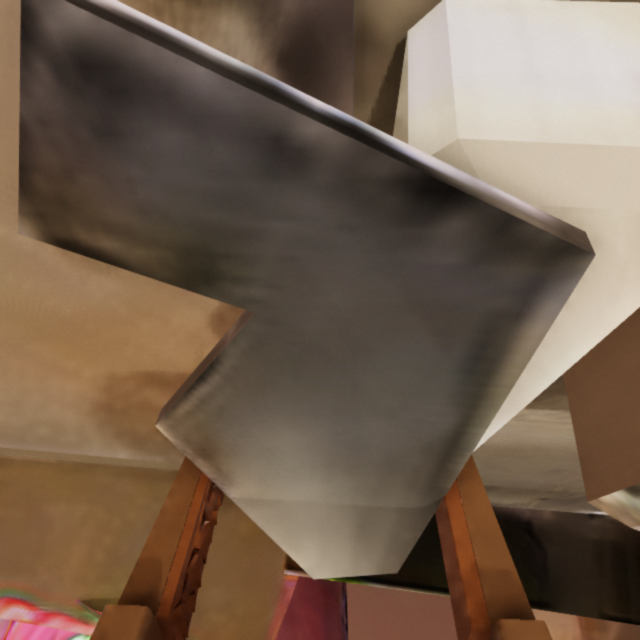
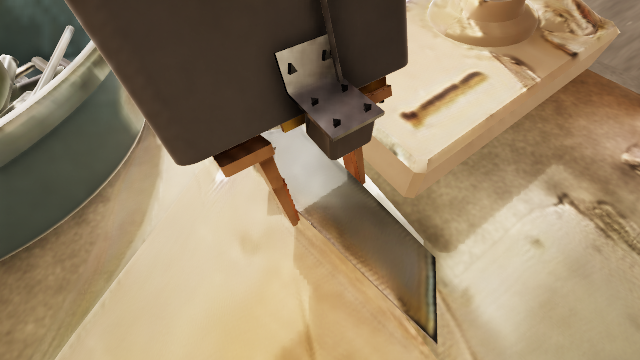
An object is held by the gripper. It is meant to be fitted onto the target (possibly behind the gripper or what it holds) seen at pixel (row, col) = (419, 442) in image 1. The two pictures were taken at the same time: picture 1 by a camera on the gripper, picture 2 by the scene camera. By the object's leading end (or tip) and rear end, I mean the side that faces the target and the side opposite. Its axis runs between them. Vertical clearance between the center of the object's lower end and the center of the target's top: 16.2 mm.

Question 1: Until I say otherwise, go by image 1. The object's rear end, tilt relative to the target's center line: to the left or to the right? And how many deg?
right, 1.2°
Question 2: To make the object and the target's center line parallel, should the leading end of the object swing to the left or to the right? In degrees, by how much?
right, 1.2°
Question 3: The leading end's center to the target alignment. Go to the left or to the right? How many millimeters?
right, 27.8 mm
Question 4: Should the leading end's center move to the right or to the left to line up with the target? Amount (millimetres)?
right, 27.8 mm
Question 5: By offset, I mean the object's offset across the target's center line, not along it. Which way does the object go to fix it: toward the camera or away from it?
Toward the camera, 10.2 mm.
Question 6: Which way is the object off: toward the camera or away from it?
Away from the camera, 10.2 mm.
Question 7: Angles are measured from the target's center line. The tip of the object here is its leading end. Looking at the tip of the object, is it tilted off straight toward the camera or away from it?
Away
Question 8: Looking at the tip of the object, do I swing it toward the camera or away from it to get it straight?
Toward
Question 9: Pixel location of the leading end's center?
[317, 494]
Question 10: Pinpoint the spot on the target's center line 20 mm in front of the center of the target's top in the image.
[446, 516]
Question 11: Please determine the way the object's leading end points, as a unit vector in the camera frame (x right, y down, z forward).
[0.09, -0.78, 0.62]
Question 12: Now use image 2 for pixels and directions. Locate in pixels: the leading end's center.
[327, 201]
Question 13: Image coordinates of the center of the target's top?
[348, 182]
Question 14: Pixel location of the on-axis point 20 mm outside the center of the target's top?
[348, 167]
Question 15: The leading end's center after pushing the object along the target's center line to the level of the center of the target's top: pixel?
[328, 211]
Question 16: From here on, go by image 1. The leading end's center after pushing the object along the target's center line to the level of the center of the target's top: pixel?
[324, 425]
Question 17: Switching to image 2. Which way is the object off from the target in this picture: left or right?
left
